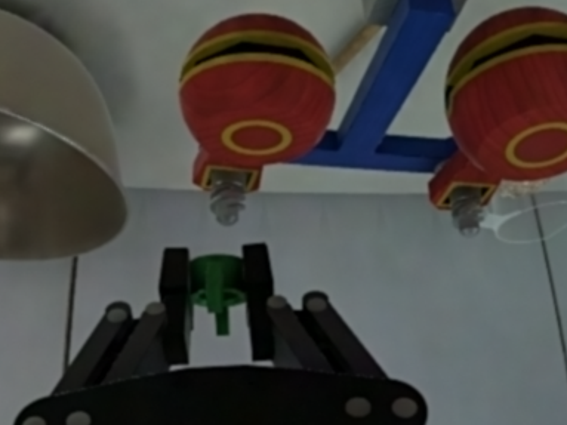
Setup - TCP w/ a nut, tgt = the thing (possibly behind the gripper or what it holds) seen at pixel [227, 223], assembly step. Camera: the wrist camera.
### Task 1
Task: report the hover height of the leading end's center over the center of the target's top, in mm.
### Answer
13.1 mm
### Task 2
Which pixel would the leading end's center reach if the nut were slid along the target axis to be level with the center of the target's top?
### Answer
[218, 223]
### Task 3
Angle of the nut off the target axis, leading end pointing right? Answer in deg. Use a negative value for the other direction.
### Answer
-2
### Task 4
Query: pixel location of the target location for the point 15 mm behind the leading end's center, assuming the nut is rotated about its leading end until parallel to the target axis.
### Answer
[217, 312]
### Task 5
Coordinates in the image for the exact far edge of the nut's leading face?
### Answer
[217, 274]
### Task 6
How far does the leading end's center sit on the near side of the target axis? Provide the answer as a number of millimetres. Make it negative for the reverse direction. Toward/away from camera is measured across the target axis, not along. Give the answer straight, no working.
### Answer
0.0
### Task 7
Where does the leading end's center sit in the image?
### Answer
[217, 263]
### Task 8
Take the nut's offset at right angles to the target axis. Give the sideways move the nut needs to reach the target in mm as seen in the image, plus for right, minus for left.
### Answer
+2.8 mm
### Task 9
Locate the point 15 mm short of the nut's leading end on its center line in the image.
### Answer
[218, 312]
